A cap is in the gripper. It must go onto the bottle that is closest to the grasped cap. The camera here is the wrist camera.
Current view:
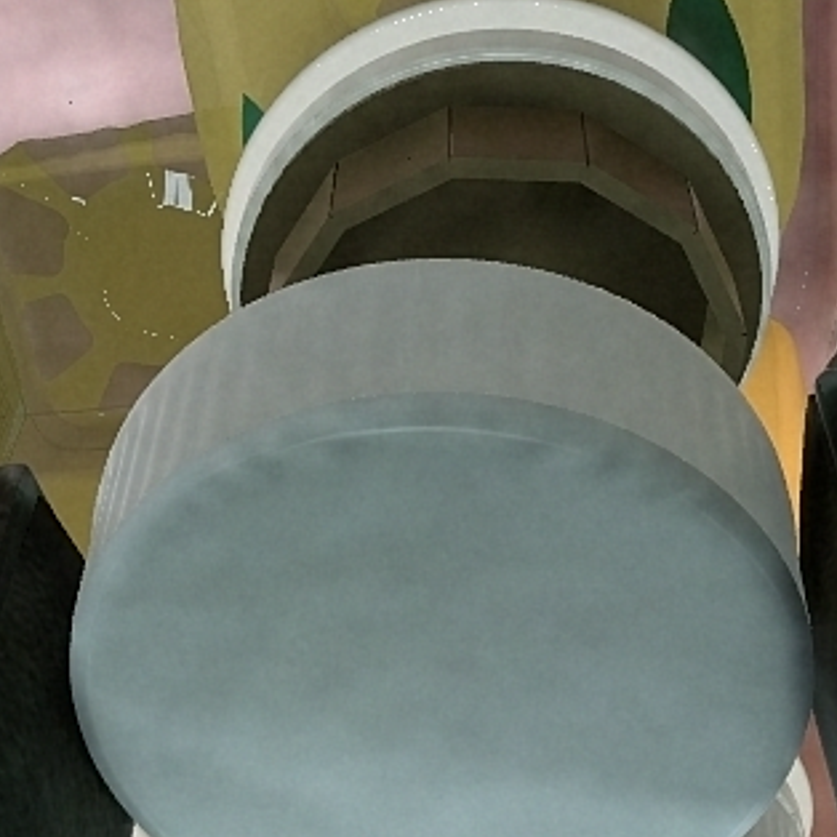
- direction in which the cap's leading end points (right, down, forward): [0.06, -0.62, 0.78]
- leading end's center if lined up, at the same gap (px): (505, 594)
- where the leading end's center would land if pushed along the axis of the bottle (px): (445, 349)
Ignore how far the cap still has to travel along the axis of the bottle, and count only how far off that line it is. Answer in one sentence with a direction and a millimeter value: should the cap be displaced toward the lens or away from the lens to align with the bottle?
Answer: It should be displaced 2.4 mm away from the lens.
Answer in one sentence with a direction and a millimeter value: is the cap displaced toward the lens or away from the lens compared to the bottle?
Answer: It is displaced 2.4 mm toward the lens.
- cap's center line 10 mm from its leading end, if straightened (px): (436, 680)
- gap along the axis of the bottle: 23.3 mm
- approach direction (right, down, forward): [0.06, -0.61, 0.79]
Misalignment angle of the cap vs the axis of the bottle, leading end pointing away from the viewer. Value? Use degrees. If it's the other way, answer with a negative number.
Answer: -1
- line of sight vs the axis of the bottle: 32°
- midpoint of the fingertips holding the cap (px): (446, 512)
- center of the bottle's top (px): (500, 379)
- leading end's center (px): (439, 561)
